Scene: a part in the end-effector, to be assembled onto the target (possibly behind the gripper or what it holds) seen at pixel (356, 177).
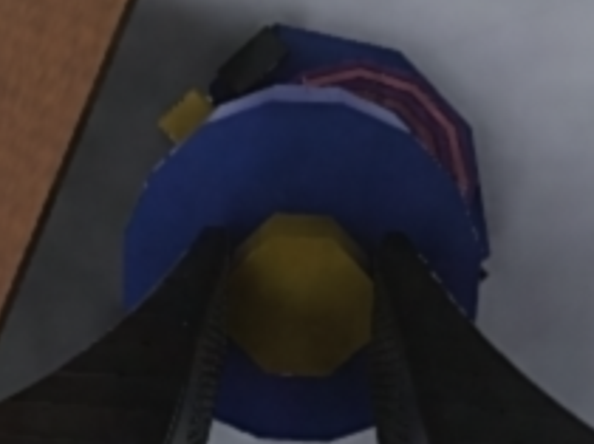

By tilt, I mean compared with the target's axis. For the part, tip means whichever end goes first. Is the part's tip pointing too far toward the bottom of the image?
No
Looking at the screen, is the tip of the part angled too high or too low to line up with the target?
Too high
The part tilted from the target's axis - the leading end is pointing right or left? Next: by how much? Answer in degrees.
right, 1°
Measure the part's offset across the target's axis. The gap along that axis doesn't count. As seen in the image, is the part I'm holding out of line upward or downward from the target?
downward
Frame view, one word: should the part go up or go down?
up
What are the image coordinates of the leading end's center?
(301, 232)
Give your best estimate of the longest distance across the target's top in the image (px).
241 px
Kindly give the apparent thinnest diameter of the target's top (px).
235 px
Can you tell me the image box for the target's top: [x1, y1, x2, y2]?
[238, 59, 475, 297]
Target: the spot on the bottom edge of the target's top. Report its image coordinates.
(356, 298)
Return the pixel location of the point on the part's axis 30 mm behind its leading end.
(300, 285)
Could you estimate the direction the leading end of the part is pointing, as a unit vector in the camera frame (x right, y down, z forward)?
[0.03, -0.14, 0.99]
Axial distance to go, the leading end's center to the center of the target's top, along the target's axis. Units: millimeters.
Can't tell exactly from nearly end-on: about 5 to 23 mm. A look from the side would settle it.
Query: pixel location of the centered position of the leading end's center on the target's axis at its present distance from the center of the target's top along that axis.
(362, 184)
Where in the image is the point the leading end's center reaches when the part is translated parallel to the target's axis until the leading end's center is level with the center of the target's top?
(301, 222)
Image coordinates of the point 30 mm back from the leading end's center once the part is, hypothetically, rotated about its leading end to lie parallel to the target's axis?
(301, 261)
